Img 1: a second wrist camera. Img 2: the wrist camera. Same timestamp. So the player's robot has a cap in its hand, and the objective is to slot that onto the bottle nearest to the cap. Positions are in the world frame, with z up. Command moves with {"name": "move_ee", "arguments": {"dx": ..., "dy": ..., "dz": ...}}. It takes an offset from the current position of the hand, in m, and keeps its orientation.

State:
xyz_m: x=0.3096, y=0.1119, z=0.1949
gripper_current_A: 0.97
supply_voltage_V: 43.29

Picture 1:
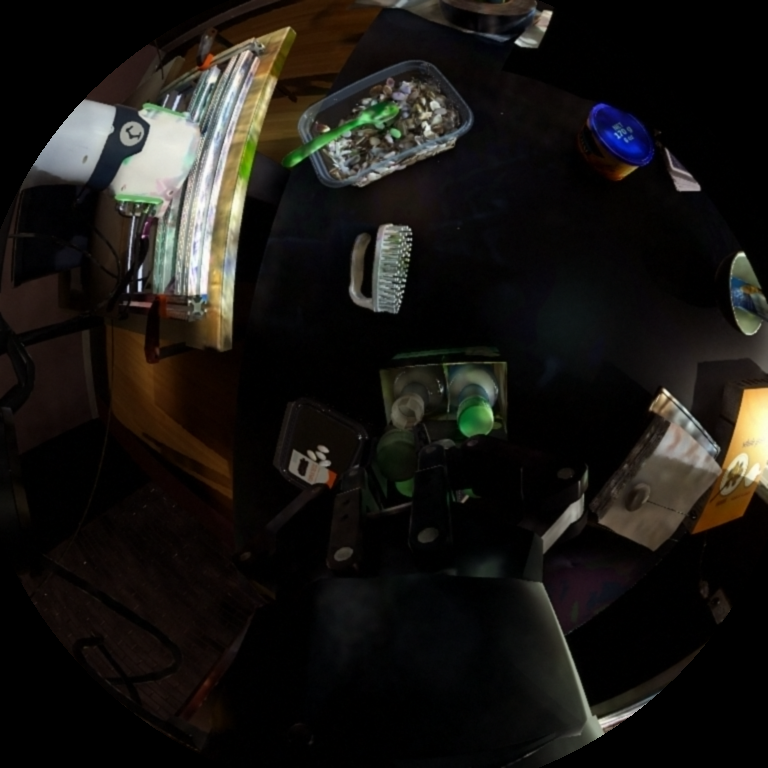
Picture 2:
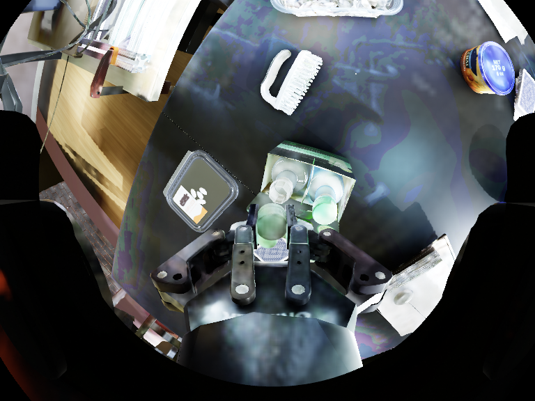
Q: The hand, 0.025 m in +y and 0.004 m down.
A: {"name": "move_ee", "arguments": {"dx": 0.0000, "dy": 0.0250, "dz": -0.0040}}
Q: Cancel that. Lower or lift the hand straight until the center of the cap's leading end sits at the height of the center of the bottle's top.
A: {"name": "move_ee", "arguments": {"dx": 0.0000, "dy": 0.0000, "dz": -0.0359}}
